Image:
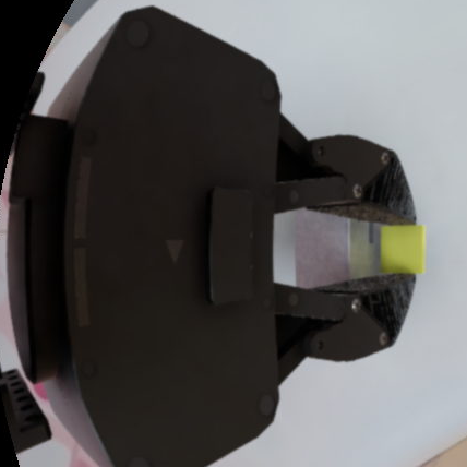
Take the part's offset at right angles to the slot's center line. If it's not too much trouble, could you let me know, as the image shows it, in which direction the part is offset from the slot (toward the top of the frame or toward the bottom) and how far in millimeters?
Toward the bottom of the frame, 16.9 mm
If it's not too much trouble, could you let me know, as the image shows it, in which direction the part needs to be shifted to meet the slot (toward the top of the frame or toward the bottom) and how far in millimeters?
Toward the top of the frame, 16.9 mm
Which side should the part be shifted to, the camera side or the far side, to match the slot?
The camera side, 4.3 mm.
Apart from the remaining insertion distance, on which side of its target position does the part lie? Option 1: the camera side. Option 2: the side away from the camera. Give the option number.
2
